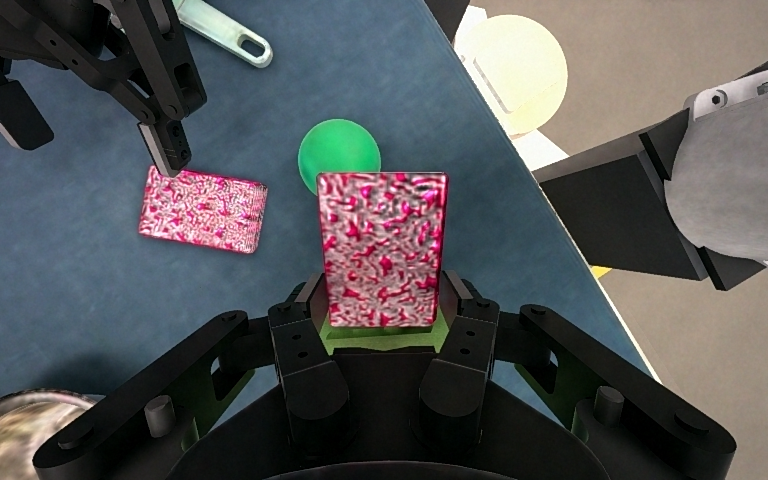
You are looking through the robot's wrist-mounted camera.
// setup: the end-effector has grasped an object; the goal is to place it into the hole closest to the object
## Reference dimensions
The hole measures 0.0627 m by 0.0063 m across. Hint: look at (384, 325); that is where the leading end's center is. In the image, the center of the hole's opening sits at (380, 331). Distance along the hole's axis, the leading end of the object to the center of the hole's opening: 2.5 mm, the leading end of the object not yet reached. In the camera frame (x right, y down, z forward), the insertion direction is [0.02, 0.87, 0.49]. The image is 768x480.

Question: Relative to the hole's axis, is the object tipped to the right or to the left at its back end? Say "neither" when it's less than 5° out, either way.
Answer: neither

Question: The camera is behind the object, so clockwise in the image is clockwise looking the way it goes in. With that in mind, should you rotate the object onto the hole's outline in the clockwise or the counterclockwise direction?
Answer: Rotate it in the counterclockwise direction.

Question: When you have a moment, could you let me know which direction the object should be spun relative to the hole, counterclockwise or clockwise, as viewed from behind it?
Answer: Counterclockwise

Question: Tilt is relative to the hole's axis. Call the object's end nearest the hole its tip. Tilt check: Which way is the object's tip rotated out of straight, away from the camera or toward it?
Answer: The tip is rotated 4° toward the camera.

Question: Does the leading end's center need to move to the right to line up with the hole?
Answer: no

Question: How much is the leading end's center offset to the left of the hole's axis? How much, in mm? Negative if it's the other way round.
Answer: -1.9
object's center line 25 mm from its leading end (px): (383, 289)
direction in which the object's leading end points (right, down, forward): [0.00, 0.91, 0.42]
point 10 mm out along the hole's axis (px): (380, 319)
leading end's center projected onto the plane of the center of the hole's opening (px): (384, 328)
